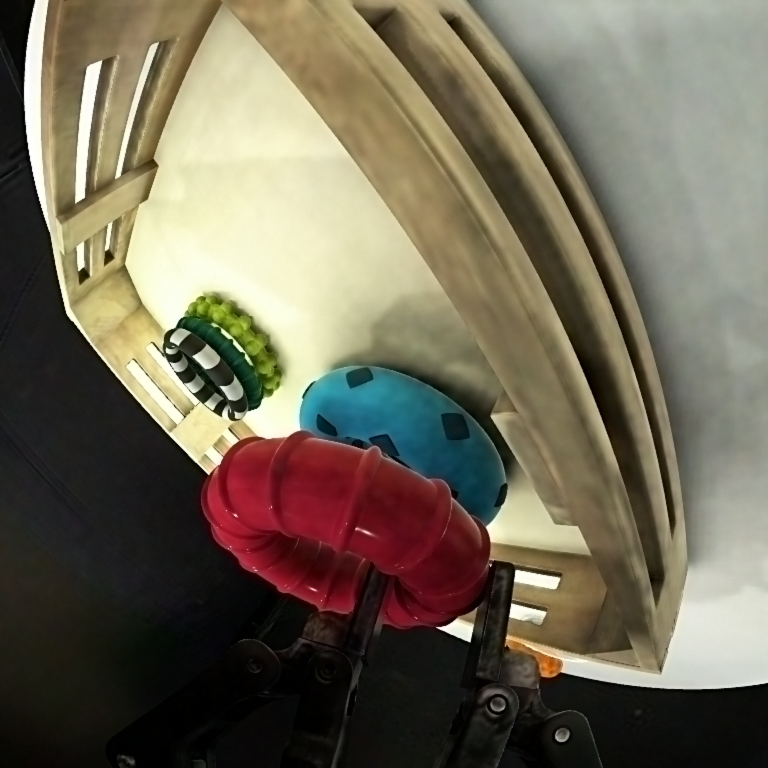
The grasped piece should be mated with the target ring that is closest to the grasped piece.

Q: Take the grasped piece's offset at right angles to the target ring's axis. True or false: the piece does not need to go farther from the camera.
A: False

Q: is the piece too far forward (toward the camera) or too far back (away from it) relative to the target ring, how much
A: too far forward, 23.9 mm

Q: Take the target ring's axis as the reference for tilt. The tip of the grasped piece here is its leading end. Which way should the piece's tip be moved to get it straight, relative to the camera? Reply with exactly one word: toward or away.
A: toward

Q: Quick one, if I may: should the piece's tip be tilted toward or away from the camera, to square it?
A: Toward

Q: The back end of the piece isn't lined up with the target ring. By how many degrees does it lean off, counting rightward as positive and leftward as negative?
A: +11.7°

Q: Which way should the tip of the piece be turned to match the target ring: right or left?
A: Right

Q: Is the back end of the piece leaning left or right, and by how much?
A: Right, 11.7°
